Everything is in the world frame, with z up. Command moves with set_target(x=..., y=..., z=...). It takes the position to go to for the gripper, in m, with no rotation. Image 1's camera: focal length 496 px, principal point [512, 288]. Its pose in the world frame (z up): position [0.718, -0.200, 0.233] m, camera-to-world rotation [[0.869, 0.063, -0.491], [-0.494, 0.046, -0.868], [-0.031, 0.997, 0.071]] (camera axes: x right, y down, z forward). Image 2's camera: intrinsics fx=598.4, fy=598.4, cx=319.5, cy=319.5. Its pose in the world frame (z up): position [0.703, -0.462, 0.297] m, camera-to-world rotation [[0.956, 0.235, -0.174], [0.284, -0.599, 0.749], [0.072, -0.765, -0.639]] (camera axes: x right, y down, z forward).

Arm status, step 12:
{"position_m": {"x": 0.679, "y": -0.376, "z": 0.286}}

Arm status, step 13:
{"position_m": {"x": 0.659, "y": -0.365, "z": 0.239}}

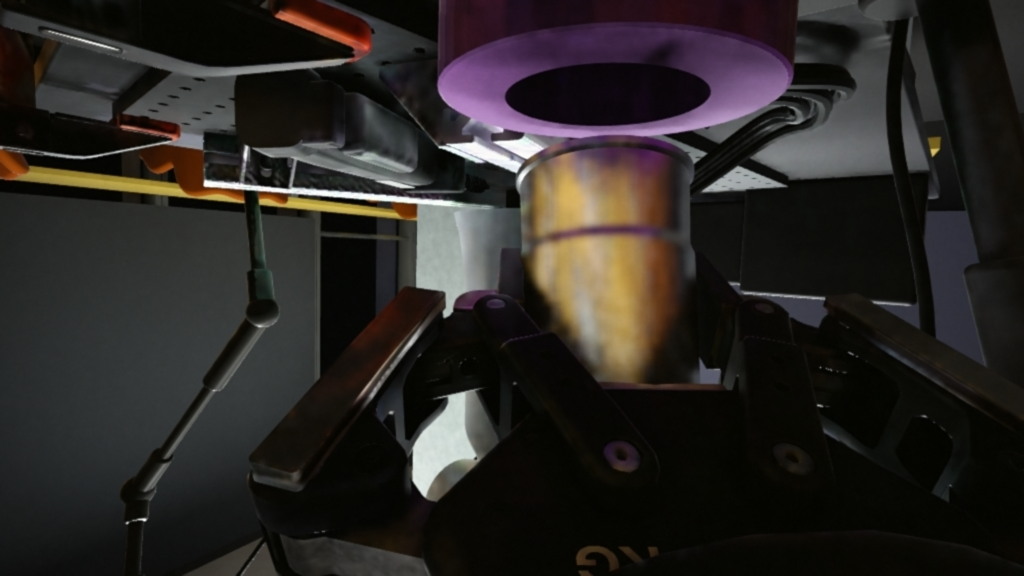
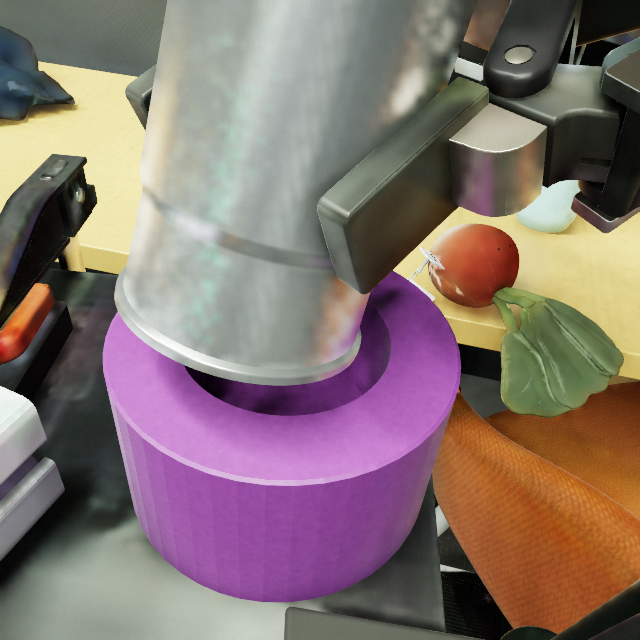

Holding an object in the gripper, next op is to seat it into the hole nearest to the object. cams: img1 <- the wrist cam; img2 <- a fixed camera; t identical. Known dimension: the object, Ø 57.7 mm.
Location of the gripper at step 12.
{"x": 0.679, "y": -0.376, "z": 0.286}
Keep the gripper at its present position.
set_target(x=0.659, y=-0.365, z=0.239)
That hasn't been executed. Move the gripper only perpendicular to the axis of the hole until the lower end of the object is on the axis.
set_target(x=0.665, y=-0.348, z=0.239)
